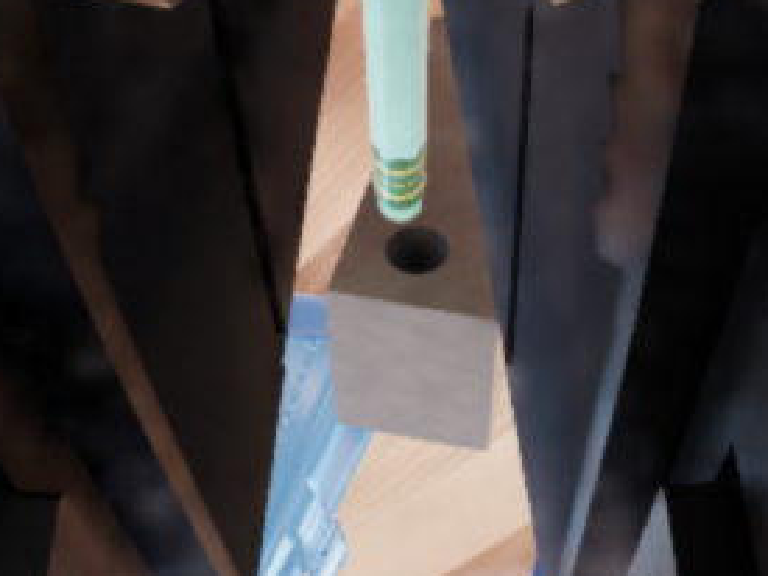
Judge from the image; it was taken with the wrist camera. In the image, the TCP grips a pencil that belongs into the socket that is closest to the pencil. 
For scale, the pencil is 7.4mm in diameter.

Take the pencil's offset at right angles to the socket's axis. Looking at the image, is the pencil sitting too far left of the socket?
Yes
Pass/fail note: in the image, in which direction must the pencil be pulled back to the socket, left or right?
Right
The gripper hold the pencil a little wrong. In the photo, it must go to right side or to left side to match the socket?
Right side
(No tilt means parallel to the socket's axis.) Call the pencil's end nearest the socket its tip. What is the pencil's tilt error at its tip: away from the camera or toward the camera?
The tip is off by 17.0° away from the camera.
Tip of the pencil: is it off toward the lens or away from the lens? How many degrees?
Away from the lens, 17.0°
